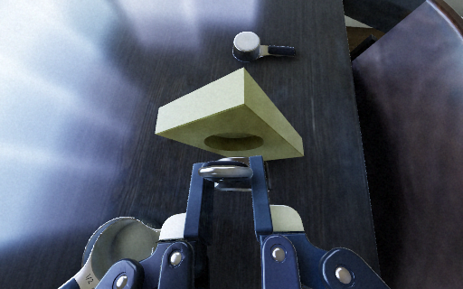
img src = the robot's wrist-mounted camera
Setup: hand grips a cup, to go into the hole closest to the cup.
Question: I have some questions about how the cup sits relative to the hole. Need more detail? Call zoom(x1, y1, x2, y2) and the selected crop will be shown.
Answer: zoom(140, 100, 290, 250)
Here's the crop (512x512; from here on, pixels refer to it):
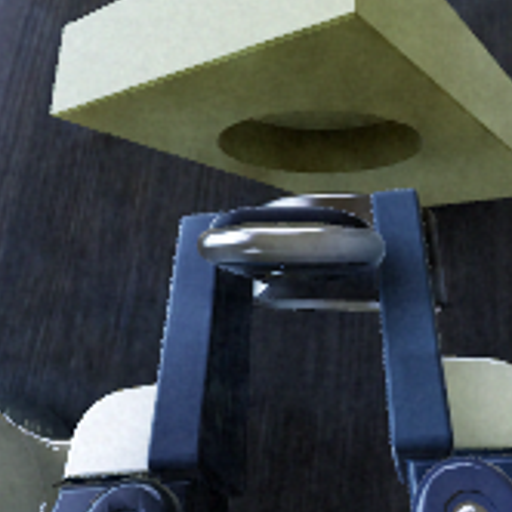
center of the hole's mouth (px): [320, 147]

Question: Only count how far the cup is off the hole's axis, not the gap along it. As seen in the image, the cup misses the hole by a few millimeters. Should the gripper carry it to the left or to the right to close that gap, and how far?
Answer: To the left, 5.7 mm
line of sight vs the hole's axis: 72.6°
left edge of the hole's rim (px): [218, 147]
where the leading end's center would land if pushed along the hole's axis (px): [338, 150]
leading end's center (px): [338, 213]

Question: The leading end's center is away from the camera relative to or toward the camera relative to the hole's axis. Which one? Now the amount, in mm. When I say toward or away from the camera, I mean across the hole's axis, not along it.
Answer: Can't tell exactly from this view: probably between 2.0 mm toward and 11.0 mm away. A closer look or another angle would help.

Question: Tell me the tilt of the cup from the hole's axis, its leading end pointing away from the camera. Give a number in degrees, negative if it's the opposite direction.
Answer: 1.2
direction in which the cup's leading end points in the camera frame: [0.02, -0.95, 0.31]
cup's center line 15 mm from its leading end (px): [338, 262]
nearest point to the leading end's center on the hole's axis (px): [319, 210]
